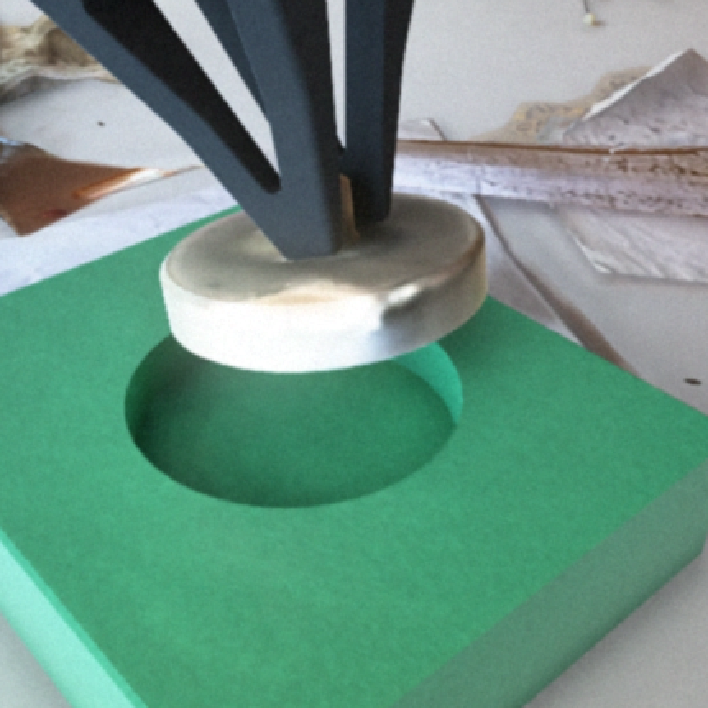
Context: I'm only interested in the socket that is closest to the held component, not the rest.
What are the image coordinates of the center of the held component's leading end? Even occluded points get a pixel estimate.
(328, 301)
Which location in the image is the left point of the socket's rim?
(125, 394)
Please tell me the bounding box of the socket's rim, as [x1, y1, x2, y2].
[124, 297, 462, 508]
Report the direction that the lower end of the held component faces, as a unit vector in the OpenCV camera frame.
[0.11, 0.88, 0.47]
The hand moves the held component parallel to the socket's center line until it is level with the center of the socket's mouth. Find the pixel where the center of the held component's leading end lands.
(329, 339)
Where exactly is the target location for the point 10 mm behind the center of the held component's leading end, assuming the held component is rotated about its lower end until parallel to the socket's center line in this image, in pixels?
(327, 261)
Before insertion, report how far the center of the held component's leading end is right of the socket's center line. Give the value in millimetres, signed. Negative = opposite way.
7.9
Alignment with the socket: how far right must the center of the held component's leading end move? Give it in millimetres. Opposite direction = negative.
-7.9
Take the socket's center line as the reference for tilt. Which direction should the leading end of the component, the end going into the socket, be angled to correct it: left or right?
left
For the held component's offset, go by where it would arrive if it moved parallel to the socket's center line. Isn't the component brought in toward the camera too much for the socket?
No
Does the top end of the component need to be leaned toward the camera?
Yes
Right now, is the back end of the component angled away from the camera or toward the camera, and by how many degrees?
Away from the camera, 10 degrees
